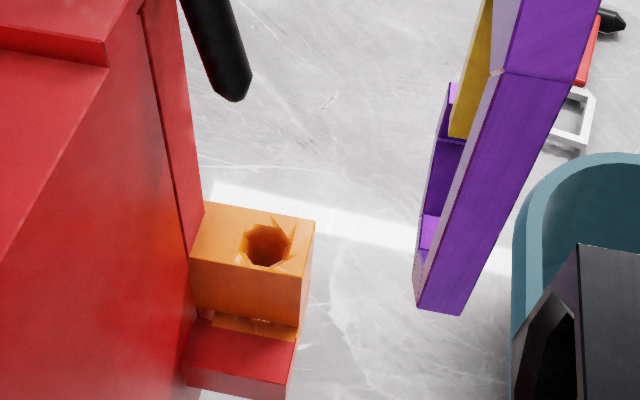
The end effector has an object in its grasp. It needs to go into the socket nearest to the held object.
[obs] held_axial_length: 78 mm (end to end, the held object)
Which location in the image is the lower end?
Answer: [237, 97]
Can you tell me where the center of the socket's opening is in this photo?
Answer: [265, 246]
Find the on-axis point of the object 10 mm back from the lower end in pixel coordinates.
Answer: [221, 49]
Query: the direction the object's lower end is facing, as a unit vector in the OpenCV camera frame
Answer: [0.17, 0.66, 0.73]
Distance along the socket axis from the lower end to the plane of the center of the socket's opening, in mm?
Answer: 47 mm
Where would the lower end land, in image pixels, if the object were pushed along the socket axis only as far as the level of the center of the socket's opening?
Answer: [246, 244]
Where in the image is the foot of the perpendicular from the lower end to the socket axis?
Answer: [262, 100]
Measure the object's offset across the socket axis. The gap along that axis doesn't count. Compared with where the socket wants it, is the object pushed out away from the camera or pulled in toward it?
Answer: Pushed out
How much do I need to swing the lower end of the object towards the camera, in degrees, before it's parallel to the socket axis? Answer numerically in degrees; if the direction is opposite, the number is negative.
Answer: -7
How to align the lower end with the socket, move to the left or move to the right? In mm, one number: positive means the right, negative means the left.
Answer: 4
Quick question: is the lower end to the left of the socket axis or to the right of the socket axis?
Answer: Left
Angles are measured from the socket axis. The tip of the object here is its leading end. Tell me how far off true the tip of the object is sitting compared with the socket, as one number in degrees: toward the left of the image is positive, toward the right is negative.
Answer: -13°
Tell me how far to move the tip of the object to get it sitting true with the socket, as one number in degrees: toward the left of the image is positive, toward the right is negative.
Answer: 13°
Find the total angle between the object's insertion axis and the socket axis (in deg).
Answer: 14°
